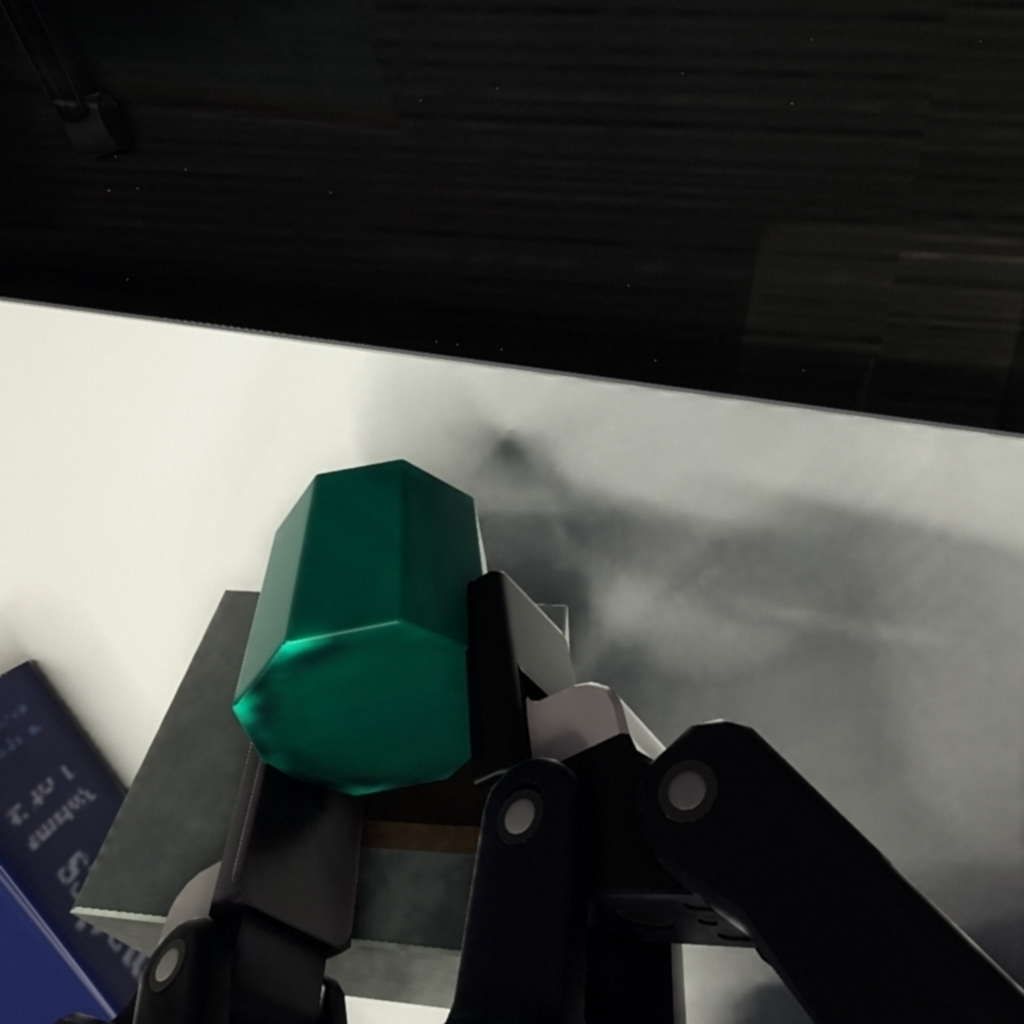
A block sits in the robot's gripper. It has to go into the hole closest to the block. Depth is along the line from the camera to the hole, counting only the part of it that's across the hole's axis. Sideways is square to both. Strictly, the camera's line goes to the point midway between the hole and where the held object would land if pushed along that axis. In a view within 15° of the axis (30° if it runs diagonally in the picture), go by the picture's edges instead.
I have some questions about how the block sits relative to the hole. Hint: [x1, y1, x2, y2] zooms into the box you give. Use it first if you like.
[150, 490, 640, 980]
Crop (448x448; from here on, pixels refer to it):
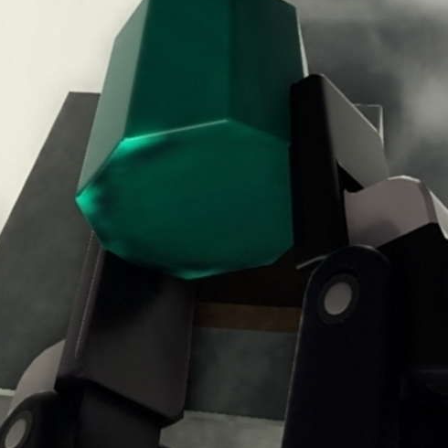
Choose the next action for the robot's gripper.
Tilt the block's rear end 7° towards the camera, pivoting on its leading end. Roll it 14° clockwise, as seen from its rear end. Move the block 1.0 mm right and 1.7 mm away from the camera. Then slide it straight in.
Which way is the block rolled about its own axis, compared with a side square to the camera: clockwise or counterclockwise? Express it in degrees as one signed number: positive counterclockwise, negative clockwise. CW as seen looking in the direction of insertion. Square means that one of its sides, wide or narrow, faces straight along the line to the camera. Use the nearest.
-16
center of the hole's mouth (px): [245, 207]
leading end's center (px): [231, 183]
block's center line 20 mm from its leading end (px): [207, 116]
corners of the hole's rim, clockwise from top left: [185, 123], [344, 131], [322, 313], [130, 295]
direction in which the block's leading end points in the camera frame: [0.13, 0.77, 0.63]
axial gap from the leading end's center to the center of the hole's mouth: 13.8 mm
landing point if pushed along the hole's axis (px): [243, 215]
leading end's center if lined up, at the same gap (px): [233, 174]
